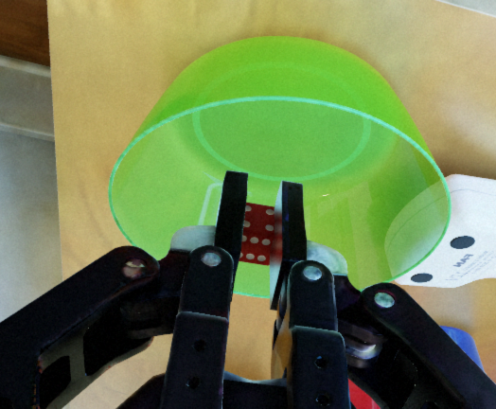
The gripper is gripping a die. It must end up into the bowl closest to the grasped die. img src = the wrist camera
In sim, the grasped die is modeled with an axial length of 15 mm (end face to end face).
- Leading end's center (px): (254, 218)
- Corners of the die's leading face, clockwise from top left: (236, 199), (279, 206), (270, 236), (229, 230)
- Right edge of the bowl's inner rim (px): (444, 234)
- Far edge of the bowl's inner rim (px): (269, 297)
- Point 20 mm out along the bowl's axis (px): (274, 272)
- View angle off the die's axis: 42°
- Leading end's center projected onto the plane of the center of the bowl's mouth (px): (254, 210)
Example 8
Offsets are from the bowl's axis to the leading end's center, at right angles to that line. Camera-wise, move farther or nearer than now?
Farther
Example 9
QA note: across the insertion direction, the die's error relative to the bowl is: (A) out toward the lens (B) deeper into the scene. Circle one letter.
A
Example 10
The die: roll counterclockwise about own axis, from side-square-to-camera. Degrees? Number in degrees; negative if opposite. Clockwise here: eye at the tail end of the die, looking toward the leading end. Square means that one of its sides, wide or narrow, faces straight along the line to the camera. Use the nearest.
-8
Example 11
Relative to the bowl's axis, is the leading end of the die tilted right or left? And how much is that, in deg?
Left, 1°
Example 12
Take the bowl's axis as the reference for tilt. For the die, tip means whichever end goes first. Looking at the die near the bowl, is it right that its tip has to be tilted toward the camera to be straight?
Yes
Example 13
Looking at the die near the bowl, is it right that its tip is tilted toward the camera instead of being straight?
No
